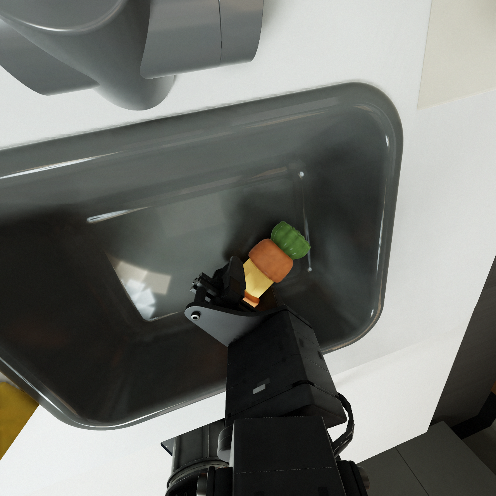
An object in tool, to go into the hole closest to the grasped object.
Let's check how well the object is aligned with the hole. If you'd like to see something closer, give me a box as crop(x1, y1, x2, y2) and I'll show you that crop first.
crop(210, 210, 310, 310)
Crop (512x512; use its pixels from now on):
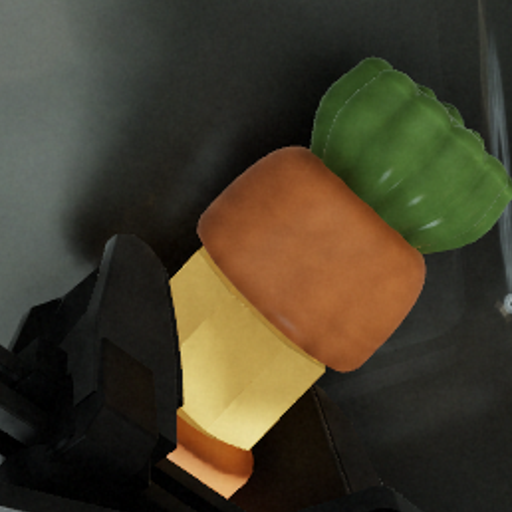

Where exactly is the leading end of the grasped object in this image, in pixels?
(263, 304)

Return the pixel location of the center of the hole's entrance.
(269, 299)

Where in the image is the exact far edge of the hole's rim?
(278, 290)

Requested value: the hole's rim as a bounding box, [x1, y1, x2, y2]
[202, 237, 335, 364]

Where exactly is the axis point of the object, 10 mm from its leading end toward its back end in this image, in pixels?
(223, 346)

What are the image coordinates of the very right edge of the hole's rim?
(336, 364)

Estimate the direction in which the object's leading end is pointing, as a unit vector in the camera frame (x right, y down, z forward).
[0.67, -0.74, -0.12]

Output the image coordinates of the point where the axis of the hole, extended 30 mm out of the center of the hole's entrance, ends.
(150, 424)

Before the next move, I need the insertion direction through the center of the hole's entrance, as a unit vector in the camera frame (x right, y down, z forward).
[0.67, -0.73, -0.13]

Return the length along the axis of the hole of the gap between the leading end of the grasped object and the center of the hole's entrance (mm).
1.7

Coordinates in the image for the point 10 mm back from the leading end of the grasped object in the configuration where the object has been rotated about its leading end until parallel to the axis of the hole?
(223, 345)

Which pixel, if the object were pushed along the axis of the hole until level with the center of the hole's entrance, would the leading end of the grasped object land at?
(269, 297)
